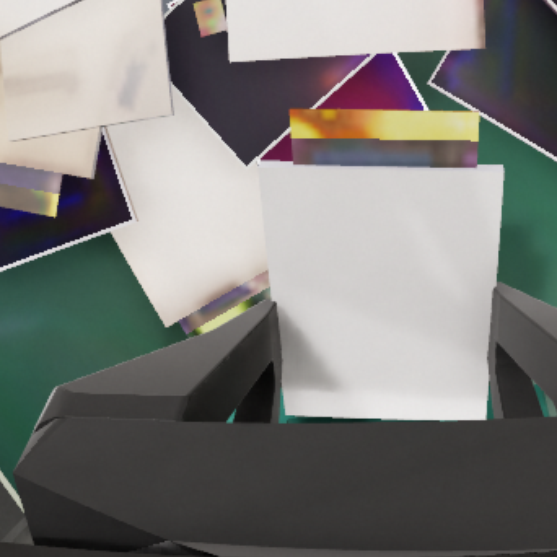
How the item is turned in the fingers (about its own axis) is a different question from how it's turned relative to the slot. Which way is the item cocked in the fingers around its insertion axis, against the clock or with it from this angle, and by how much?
With the clock, 4°
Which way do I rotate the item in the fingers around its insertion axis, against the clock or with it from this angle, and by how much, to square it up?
Against the clock, 4°
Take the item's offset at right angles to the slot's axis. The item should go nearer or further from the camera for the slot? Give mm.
Further, 2.7 mm.
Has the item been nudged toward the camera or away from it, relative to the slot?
Toward it
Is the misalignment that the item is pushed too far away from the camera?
No
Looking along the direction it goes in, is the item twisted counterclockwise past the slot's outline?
No.
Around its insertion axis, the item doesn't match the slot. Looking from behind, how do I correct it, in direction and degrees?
Counter-clockwise by 2°
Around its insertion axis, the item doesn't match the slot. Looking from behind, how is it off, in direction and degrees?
Clockwise by 2°
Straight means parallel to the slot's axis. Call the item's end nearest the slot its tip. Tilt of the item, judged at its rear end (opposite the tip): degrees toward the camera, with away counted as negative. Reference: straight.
11°
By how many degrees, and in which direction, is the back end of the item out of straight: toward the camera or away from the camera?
11°, toward the camera
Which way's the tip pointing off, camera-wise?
Away from the camera.
